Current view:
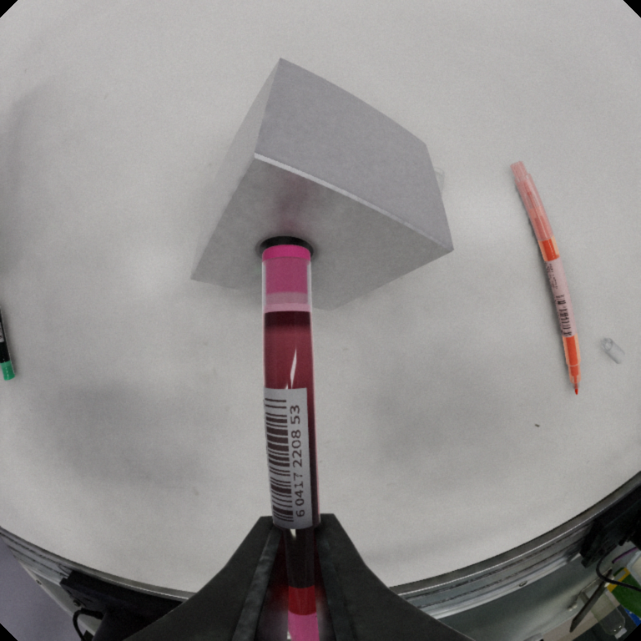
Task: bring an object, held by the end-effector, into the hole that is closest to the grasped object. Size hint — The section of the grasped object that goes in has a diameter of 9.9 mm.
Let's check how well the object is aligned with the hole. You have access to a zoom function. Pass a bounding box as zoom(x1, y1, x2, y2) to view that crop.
zoom(140, 200, 390, 450)
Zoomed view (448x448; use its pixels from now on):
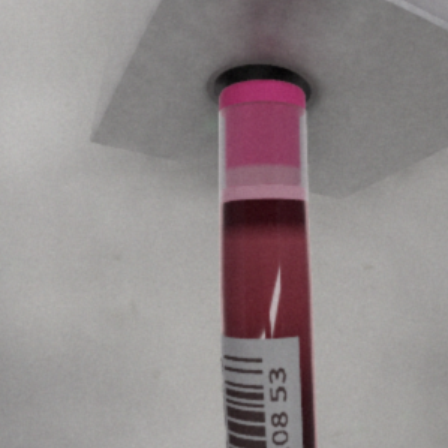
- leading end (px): [262, 91]
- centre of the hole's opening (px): [261, 91]
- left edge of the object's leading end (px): [219, 91]
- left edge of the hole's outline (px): [213, 88]
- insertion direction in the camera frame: [0.01, -0.95, 0.31]
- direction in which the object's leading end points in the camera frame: [-0.03, -1.00, 0.07]
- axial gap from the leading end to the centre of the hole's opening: 3 mm
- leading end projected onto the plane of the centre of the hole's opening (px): [263, 72]
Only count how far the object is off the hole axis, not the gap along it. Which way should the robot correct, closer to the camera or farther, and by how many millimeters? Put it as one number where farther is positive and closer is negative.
+4 mm
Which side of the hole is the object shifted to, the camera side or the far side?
The camera side, 4 mm.
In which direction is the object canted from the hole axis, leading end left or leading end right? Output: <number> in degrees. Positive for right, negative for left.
-4.4
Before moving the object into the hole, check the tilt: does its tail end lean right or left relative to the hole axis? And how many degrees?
4.4 degrees right
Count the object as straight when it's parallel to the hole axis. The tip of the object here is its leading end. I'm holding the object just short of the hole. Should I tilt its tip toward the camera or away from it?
Away from the camera.
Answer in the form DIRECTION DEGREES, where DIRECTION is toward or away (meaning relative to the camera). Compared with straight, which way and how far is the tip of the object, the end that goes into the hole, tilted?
toward 13.7
